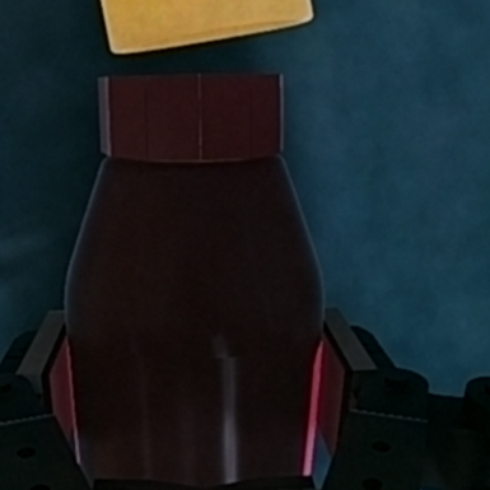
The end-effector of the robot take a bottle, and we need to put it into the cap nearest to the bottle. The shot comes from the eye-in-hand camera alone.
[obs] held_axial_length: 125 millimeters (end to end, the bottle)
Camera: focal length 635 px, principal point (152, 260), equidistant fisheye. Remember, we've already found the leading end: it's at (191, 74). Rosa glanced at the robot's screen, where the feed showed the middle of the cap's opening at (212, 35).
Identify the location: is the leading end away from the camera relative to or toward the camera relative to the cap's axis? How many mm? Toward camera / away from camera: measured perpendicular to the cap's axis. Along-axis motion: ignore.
Hard to tell from this view: probably between 23.0 mm toward and 4.0 mm toward. A closer look or another angle would help.
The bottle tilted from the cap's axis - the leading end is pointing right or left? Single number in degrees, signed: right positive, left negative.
9
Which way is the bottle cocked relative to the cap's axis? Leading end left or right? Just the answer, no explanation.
right
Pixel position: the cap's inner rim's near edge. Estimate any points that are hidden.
(213, 29)
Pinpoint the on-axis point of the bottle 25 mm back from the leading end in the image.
(193, 196)
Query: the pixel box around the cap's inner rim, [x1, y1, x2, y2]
[124, 19, 302, 51]
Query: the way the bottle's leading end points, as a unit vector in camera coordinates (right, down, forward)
[-0.03, -0.96, -0.28]
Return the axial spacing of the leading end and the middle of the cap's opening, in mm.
7.5
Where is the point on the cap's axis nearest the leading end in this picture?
(218, 69)
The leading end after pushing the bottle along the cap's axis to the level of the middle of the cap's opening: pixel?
(184, 38)
